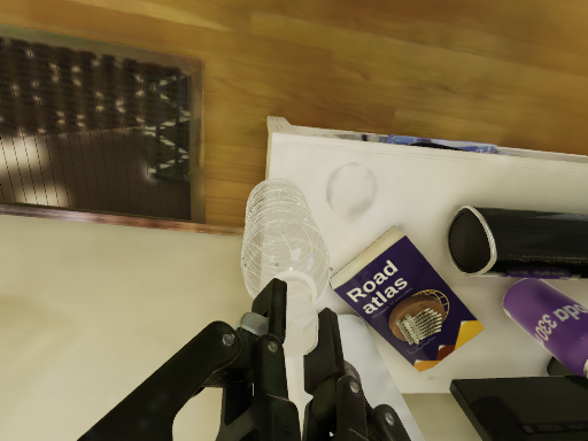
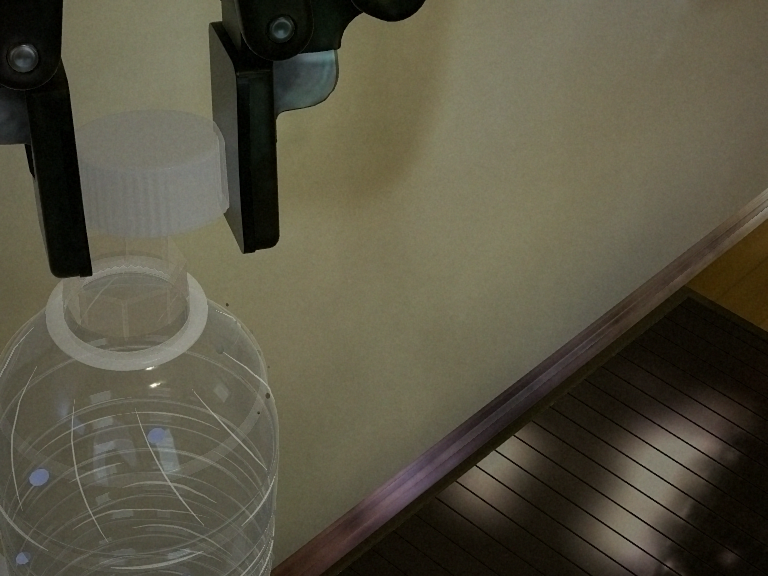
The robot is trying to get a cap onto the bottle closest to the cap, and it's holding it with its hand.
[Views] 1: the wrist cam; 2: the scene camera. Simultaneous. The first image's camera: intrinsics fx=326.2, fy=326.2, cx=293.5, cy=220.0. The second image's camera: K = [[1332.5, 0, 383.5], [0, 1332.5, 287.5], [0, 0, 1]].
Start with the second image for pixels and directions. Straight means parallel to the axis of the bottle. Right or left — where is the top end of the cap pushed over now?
It is pushed over to the left.

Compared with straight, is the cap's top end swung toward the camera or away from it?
The top end is swung away from the camera.

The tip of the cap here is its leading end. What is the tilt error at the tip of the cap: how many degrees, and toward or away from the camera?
15° toward the camera

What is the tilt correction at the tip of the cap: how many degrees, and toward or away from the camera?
15° away from the camera

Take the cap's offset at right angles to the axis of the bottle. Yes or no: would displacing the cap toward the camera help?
No

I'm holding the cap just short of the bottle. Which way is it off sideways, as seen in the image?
Right.
